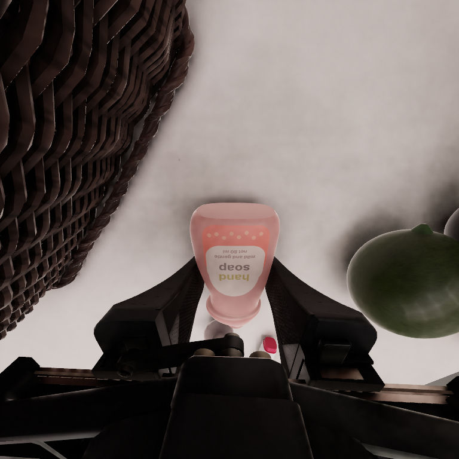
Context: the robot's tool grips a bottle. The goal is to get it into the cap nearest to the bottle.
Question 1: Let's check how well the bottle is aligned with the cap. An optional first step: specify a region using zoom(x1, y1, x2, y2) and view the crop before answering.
zoom(150, 220, 300, 370)
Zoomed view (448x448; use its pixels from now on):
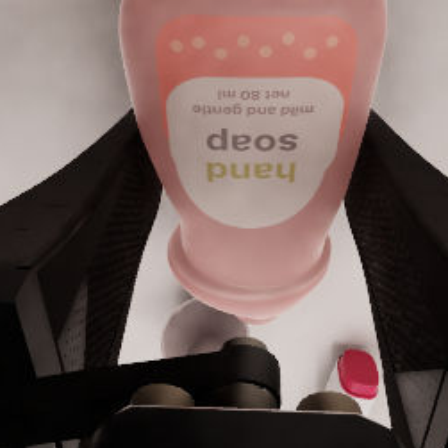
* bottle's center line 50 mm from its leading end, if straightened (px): (243, 160)
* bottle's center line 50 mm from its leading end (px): (261, 181)

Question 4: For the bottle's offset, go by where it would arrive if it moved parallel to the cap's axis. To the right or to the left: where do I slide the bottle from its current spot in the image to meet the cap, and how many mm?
To the left, 17.6 mm
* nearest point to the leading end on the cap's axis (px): (200, 306)

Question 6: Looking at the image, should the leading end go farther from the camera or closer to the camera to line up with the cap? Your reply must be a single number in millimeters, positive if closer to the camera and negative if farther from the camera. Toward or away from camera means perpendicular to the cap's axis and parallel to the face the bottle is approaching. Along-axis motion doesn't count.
1.3

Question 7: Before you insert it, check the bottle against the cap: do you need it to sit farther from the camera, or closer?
Closer
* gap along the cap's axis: 11.6 mm
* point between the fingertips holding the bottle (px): (252, 127)

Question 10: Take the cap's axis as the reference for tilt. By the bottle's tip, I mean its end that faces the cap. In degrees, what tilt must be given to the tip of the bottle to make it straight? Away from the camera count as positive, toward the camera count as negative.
-10.2°
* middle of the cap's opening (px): (204, 333)
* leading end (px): (255, 293)
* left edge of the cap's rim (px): (166, 340)
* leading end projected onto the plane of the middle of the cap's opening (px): (258, 319)

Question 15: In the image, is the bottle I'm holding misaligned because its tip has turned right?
No
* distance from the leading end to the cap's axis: 17.6 mm
